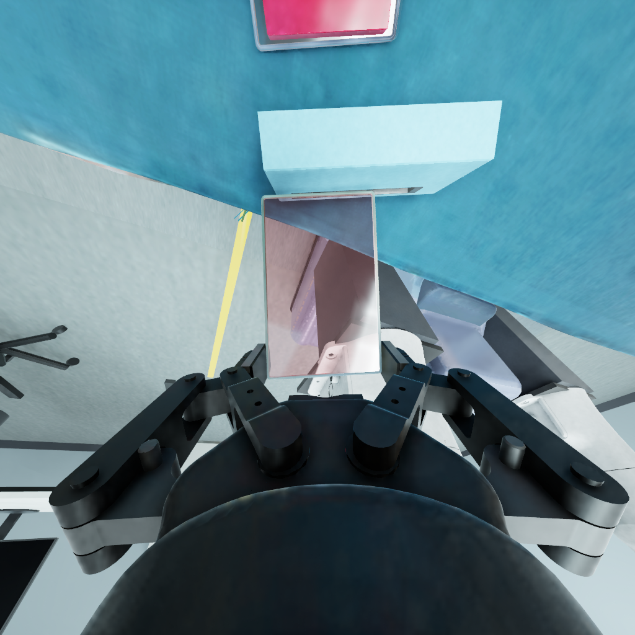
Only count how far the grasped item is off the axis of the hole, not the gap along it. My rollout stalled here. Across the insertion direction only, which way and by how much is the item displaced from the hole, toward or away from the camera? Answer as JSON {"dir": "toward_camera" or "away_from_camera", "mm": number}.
{"dir": "toward_camera", "mm": 12.1}

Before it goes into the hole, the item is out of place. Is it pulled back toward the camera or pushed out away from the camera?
Pulled back

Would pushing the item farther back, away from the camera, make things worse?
No

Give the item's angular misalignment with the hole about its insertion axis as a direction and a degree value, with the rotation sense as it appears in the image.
anticlockwise 1.8 deg

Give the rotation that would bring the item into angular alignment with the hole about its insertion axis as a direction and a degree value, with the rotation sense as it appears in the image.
clockwise 1.8 deg

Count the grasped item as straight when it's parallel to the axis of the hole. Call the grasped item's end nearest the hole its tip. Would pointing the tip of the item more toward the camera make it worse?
No

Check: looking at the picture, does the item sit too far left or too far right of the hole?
Too far left
